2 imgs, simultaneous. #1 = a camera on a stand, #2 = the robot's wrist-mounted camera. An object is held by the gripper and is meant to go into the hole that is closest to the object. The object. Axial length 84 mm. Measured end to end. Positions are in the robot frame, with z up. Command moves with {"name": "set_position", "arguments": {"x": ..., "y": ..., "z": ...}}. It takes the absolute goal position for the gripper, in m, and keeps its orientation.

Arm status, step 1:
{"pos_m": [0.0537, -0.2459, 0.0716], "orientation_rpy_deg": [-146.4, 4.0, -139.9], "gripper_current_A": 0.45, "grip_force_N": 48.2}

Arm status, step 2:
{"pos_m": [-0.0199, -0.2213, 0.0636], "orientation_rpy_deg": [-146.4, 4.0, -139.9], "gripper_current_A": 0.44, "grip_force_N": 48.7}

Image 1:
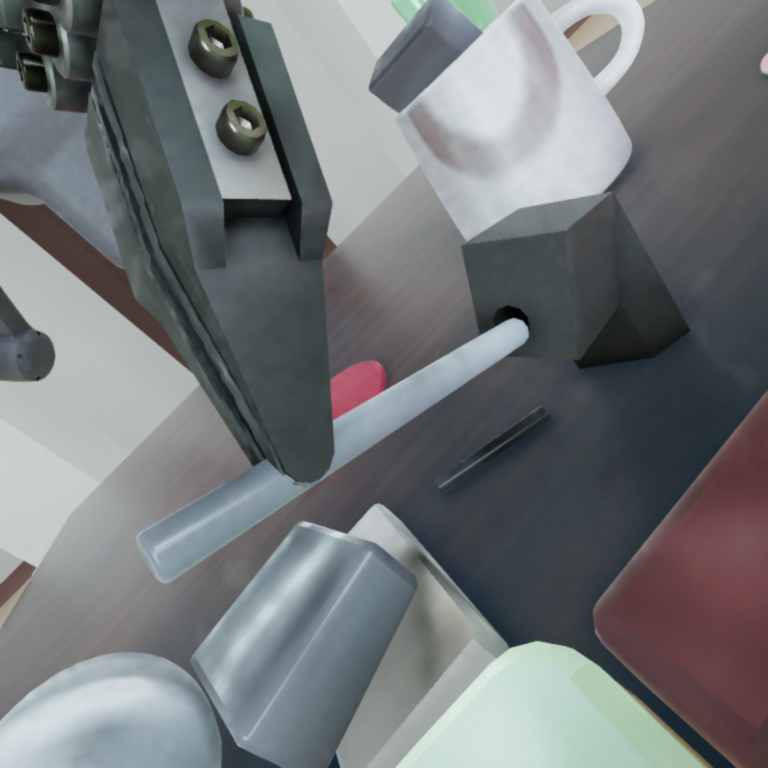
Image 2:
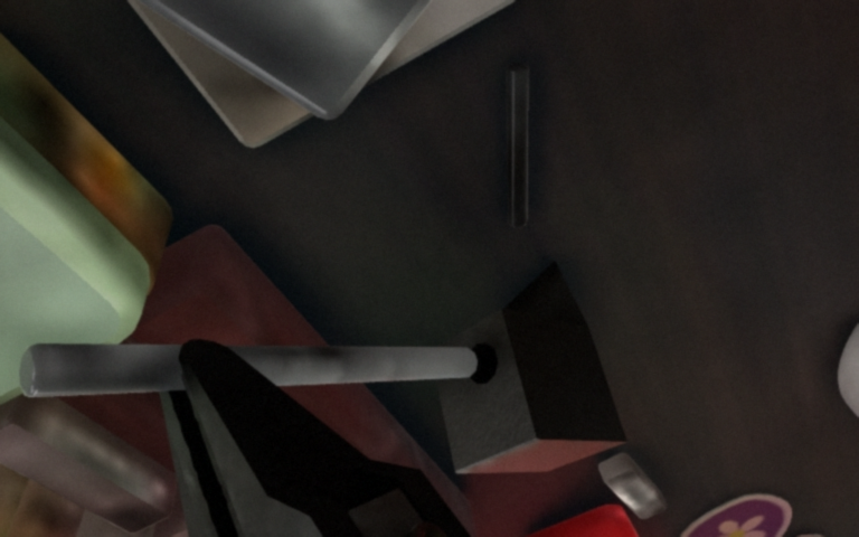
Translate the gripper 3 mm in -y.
{"name": "set_position", "arguments": {"x": -0.0199, "y": -0.2243, "z": 0.0636}}
